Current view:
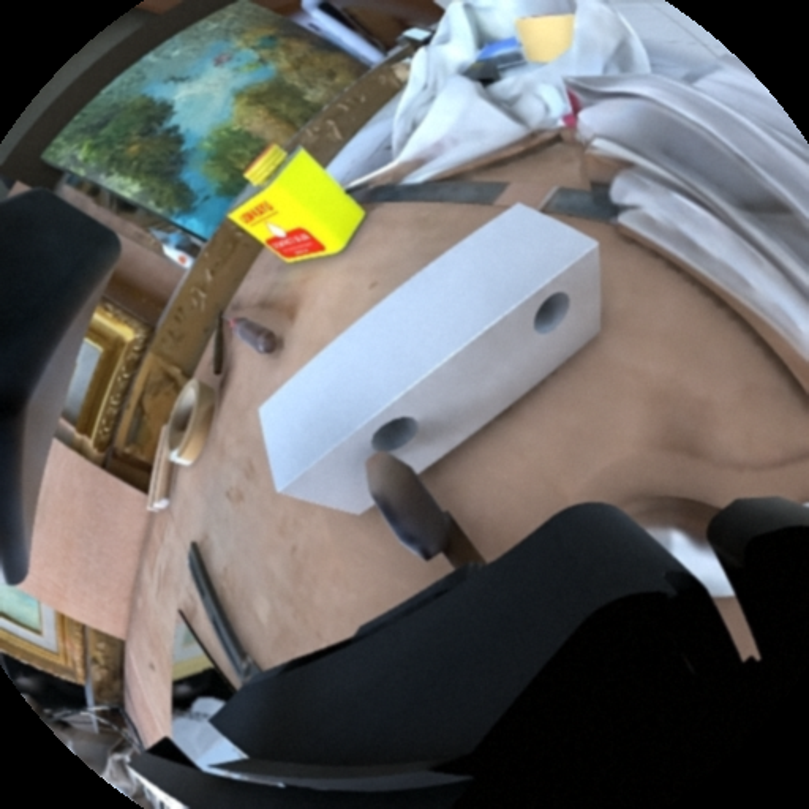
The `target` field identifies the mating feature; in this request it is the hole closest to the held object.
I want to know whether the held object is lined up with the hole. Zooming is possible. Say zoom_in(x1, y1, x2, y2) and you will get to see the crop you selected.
zoom_in(260, 410, 490, 640)
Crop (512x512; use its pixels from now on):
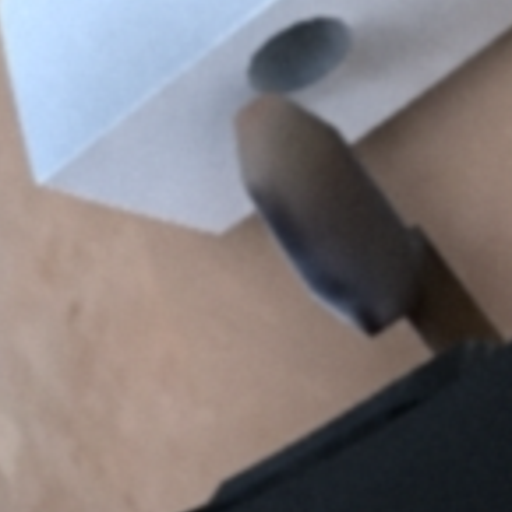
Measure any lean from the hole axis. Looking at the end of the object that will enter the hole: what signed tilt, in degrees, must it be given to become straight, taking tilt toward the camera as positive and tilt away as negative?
-11°
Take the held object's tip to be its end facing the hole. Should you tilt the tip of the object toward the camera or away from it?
away
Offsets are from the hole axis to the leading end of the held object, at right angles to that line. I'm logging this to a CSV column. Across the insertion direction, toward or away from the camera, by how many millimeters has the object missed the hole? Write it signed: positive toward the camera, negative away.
-2.5
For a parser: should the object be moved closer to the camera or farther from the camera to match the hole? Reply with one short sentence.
It should be moved closer to the camera.
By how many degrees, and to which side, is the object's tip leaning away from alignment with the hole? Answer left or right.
7 degrees, left
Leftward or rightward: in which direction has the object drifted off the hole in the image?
Leftward
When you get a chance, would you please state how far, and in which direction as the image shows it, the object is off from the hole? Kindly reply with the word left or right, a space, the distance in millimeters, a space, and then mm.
left 10.4 mm
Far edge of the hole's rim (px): [312, 84]
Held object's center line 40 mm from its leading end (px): [399, 311]
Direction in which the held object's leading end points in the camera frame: [-0.56, -0.72, 0.42]
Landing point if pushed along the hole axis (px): [248, 93]
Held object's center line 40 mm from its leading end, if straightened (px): [366, 324]
